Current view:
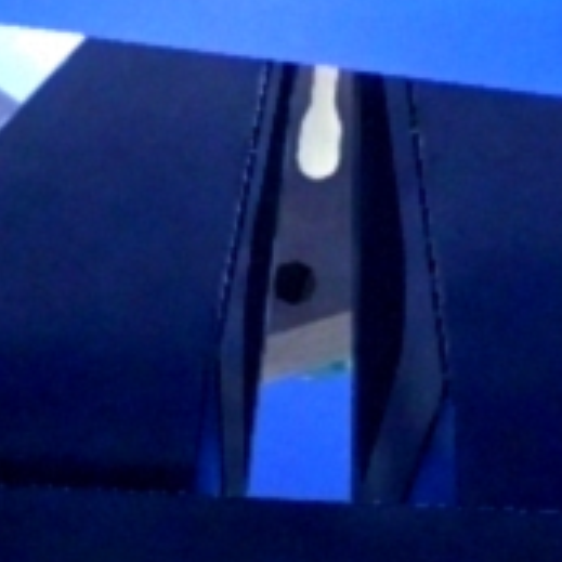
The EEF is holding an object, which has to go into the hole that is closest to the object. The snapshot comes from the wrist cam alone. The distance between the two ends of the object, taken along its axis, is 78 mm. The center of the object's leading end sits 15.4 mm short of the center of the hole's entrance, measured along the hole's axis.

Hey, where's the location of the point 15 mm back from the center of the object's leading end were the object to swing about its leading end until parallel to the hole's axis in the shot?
(337,111)
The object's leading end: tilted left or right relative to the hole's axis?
right
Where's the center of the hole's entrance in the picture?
(294,282)
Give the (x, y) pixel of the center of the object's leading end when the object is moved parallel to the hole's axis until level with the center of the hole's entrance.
(299,226)
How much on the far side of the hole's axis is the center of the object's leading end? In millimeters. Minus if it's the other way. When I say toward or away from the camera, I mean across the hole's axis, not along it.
7.4
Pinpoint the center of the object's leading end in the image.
(316,172)
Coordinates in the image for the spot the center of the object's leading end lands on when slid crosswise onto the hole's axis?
(312,231)
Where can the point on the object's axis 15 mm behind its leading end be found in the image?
(322,106)
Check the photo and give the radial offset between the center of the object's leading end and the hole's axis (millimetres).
7.6
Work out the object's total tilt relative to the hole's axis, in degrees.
6.7
